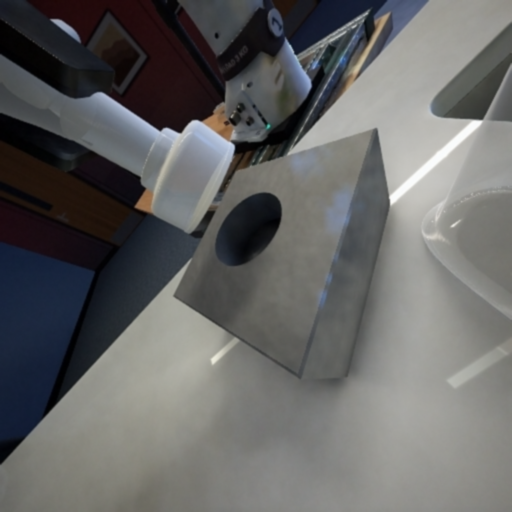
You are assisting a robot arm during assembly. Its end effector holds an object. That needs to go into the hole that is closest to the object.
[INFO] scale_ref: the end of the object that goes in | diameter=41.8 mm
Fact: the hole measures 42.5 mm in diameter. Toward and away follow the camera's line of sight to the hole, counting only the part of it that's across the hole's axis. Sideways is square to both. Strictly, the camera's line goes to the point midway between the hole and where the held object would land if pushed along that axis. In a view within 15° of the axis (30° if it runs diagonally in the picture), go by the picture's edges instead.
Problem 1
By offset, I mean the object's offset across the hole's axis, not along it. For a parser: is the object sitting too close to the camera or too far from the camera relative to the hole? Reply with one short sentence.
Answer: It is too far from the camera.
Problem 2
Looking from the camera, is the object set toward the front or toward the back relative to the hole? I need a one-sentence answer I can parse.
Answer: It is set toward the back.
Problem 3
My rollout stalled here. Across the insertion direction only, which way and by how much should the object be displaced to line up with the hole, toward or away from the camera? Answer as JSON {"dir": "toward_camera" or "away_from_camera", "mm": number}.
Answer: {"dir": "toward_camera", "mm": 5}
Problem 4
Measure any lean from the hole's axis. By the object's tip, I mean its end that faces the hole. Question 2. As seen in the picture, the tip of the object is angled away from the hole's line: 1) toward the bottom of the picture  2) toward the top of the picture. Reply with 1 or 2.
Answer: 2
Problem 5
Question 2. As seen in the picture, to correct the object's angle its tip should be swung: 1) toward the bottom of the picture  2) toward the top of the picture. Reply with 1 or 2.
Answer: 1
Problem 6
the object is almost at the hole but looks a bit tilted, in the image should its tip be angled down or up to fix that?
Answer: its tip should be angled down.
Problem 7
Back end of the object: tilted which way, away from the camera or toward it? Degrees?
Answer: Away from the camera, 14°
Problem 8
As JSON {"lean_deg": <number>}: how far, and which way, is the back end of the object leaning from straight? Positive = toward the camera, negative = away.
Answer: {"lean_deg": -14}
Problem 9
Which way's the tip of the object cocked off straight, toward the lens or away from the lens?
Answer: Toward
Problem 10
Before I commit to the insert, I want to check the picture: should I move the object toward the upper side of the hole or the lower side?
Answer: Move it toward the lower side in the picture.
